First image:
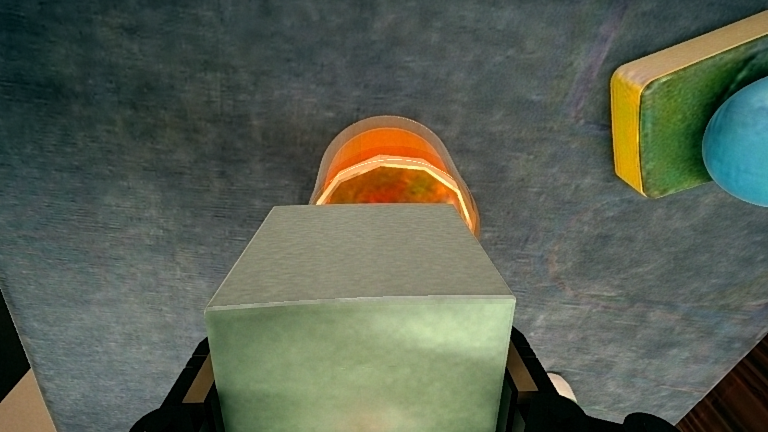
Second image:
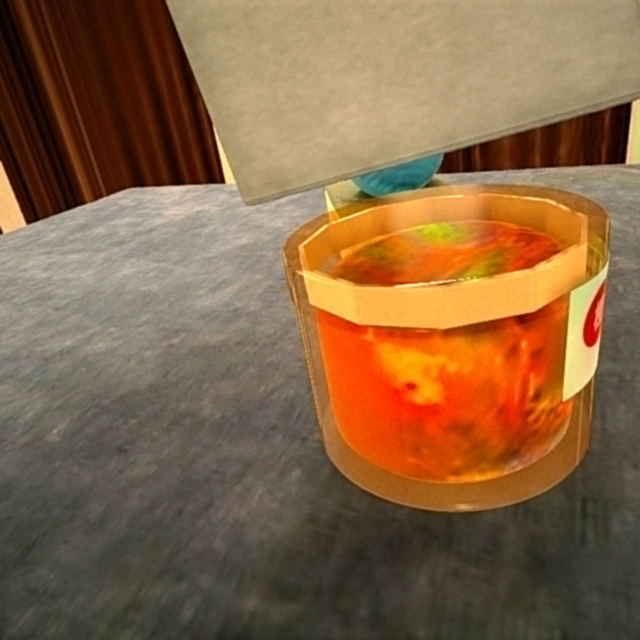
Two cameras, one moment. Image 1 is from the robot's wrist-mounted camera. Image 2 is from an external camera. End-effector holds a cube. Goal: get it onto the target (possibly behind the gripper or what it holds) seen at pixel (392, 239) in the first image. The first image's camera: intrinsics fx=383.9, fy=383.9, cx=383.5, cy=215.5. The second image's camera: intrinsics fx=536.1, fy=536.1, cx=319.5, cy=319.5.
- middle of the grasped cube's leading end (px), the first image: [365, 281]
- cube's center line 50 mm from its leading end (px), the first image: [365, 367]
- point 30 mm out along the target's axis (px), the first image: [396, 280]
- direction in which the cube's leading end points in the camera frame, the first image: [-0.04, -0.37, 0.93]
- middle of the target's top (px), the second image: [434, 222]
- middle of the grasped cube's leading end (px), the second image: [437, 130]
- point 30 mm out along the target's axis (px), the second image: [426, 106]
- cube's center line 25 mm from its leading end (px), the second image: [411, 12]
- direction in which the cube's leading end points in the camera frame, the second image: [0.31, 0.88, 0.37]
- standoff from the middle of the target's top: 25.6 mm
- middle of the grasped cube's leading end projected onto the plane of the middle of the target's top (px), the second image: [444, 237]
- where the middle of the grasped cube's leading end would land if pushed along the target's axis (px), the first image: [365, 246]
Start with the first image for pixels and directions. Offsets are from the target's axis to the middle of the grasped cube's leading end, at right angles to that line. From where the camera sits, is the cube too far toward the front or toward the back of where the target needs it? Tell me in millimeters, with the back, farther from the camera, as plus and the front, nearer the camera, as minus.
+3.4 mm
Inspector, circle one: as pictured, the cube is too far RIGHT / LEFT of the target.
Left
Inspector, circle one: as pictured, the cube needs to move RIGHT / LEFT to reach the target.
Right
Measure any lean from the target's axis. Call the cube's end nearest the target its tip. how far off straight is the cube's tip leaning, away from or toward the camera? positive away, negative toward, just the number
+9°
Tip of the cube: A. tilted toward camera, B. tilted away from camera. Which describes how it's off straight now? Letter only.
B
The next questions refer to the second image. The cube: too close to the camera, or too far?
Too close
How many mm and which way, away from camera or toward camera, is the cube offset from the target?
13.2 mm toward the camera.
